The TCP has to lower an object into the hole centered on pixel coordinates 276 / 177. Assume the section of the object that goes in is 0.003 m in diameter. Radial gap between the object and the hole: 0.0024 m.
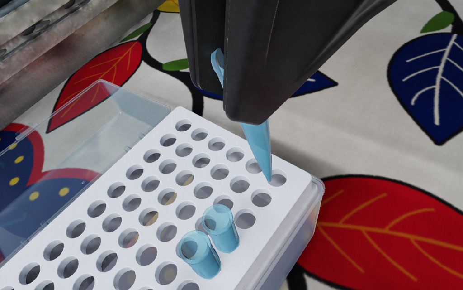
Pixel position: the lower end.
[269, 180]
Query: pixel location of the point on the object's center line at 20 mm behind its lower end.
[264, 160]
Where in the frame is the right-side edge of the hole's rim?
[286, 176]
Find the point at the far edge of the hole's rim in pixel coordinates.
[275, 168]
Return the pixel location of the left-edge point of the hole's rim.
[266, 178]
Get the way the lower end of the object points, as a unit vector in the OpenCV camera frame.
[0.19, 0.42, 0.89]
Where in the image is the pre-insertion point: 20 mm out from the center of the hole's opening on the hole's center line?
[274, 147]
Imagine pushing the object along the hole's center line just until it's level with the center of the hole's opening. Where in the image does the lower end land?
[270, 183]
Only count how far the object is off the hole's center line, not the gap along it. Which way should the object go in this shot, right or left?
It should go right.
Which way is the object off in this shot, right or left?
It's off to the left.
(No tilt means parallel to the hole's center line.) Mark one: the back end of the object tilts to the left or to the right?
left
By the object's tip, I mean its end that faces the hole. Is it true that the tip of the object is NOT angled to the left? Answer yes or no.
yes
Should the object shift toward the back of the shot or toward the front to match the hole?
Toward the back
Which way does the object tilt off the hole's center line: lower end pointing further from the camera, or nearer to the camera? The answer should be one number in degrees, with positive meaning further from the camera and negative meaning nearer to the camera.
12
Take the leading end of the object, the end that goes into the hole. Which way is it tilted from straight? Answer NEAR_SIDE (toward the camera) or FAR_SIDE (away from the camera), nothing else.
FAR_SIDE
